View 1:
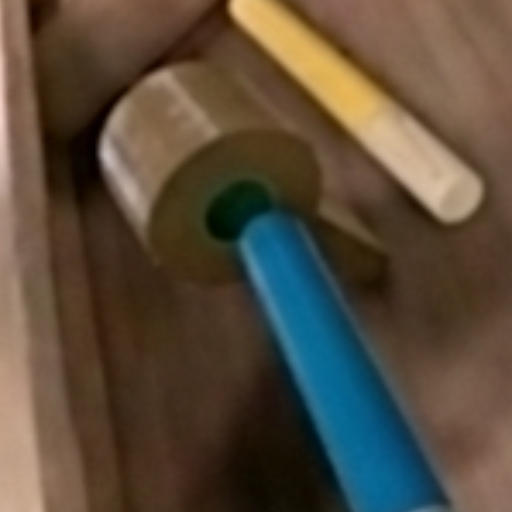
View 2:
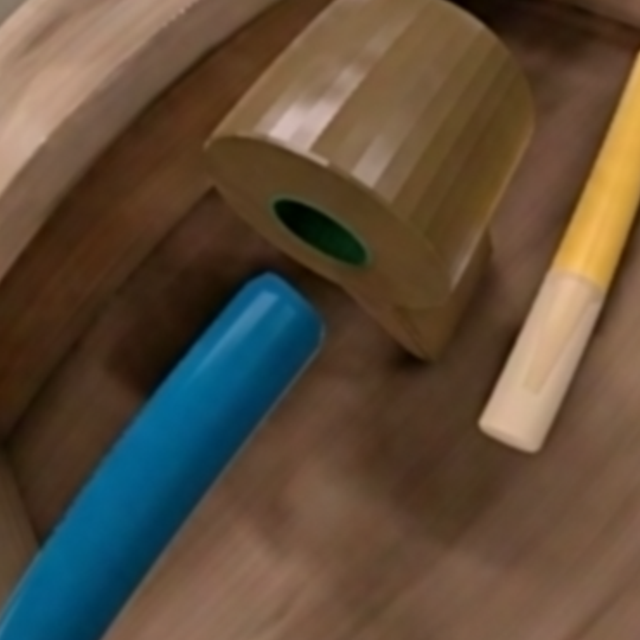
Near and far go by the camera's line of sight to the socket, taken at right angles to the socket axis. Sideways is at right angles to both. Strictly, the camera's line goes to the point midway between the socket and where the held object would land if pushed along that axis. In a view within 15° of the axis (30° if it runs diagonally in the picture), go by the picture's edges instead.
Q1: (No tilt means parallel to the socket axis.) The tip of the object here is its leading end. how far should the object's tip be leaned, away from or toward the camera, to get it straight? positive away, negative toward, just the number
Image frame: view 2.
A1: -4.8°
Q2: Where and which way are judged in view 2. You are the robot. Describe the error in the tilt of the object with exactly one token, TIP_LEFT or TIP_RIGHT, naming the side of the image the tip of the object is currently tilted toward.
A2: TIP_RIGHT
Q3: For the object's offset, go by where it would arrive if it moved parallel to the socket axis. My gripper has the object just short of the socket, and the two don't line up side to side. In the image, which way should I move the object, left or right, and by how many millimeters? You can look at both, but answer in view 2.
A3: Left, 2.4 mm
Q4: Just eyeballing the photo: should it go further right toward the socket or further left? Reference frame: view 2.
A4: It should go further left.
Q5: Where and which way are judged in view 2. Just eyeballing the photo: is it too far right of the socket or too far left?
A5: It's too far right.
